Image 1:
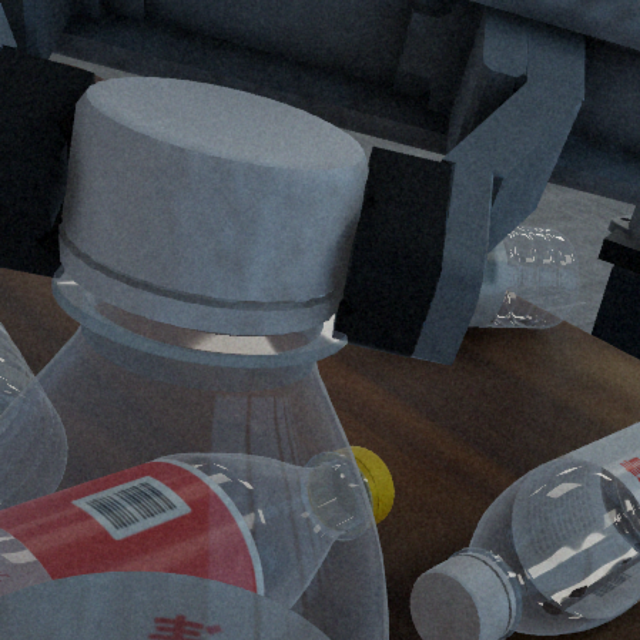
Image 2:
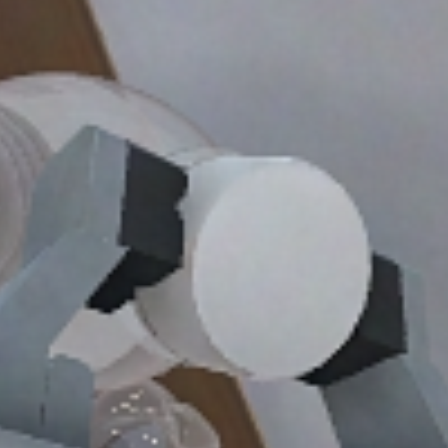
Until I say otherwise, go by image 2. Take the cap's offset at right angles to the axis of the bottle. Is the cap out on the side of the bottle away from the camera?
Yes
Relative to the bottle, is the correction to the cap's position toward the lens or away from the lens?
Toward the lens
